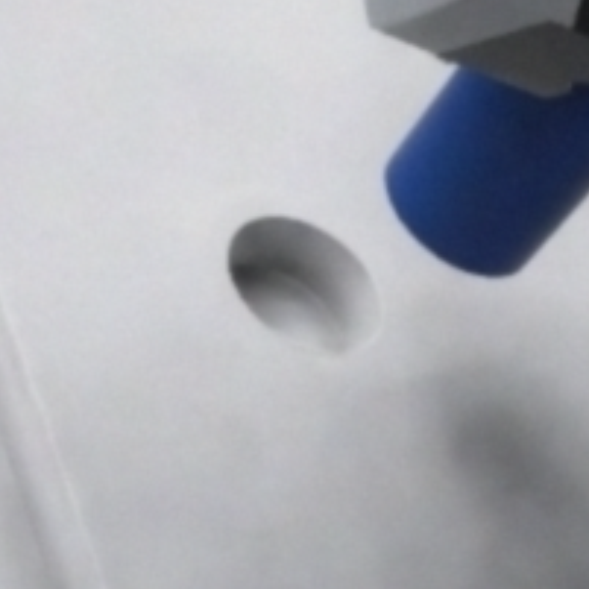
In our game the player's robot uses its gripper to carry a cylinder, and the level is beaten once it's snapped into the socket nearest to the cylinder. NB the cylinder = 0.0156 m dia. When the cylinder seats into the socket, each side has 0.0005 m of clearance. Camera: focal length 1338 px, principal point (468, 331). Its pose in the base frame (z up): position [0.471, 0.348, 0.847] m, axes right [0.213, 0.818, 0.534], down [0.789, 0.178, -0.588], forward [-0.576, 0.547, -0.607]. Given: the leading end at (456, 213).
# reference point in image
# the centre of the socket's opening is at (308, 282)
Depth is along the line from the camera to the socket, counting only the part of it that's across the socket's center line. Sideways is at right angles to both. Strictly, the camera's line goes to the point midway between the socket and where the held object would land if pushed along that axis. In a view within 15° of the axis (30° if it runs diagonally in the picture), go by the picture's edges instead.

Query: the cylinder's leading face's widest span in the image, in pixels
172
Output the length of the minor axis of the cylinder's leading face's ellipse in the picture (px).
96
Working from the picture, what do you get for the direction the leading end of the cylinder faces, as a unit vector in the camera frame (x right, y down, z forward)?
[-0.53, 0.59, 0.61]
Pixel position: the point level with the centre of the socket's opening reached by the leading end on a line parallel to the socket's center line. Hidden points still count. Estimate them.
(365, 323)
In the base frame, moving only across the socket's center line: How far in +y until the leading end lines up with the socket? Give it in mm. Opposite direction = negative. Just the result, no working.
-5.7
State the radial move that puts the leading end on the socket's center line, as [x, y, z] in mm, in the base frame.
[-3.8, -5.7, 0.0]
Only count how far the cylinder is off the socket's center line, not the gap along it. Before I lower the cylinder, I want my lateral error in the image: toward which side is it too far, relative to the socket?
The right.
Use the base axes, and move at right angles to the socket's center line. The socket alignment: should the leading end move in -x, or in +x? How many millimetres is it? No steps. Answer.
3.8 mm -x
